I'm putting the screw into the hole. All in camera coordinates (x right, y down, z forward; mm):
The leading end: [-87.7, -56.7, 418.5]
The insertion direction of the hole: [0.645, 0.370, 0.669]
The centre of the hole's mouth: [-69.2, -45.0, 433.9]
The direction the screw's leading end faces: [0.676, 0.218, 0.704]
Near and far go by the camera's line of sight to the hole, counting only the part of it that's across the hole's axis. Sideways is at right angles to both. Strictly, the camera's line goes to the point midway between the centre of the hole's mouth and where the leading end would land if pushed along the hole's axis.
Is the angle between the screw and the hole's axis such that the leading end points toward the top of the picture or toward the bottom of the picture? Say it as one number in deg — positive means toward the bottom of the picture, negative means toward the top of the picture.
-8
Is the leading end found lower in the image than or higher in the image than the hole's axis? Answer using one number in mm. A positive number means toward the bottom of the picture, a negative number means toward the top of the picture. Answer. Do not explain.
-0.8
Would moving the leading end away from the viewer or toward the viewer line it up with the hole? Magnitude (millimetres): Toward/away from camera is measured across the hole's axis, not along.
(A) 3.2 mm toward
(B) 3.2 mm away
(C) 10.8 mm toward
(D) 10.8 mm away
A
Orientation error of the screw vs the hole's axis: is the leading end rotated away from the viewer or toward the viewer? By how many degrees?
4 degrees away
